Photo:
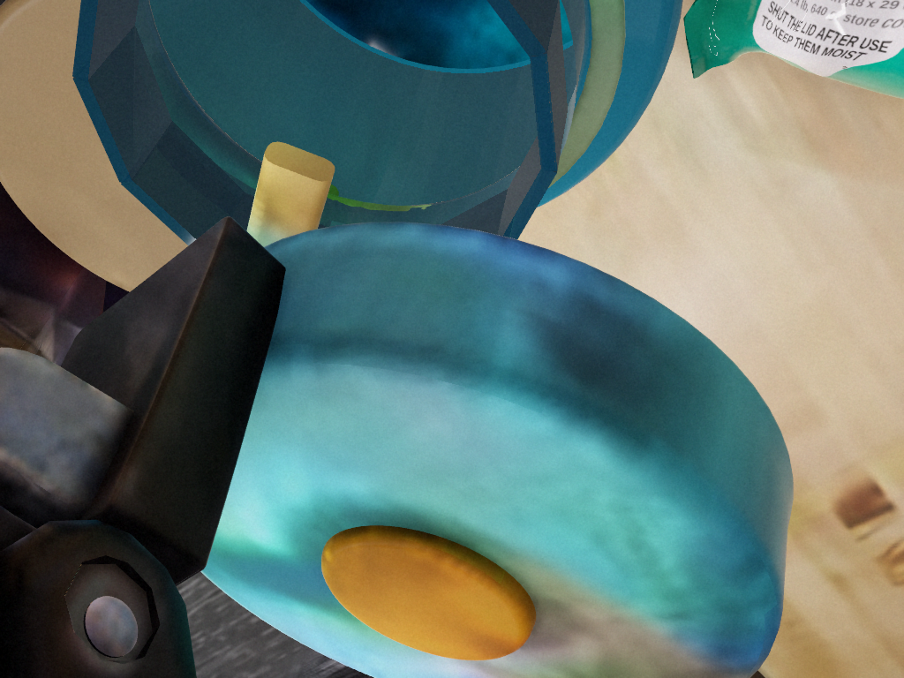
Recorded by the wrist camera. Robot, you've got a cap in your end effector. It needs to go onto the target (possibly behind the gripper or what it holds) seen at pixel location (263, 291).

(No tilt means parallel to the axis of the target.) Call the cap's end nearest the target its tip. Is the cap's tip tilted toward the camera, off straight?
Yes.
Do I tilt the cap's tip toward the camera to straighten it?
No.
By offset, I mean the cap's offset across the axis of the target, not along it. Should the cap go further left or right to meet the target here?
left
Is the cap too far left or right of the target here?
right
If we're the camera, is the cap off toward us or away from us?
toward us
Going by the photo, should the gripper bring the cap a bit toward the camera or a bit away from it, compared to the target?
A bit away from the camera, 14.3 mm.
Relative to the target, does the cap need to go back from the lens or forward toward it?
Back from the lens, 14.3 mm.
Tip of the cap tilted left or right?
Right
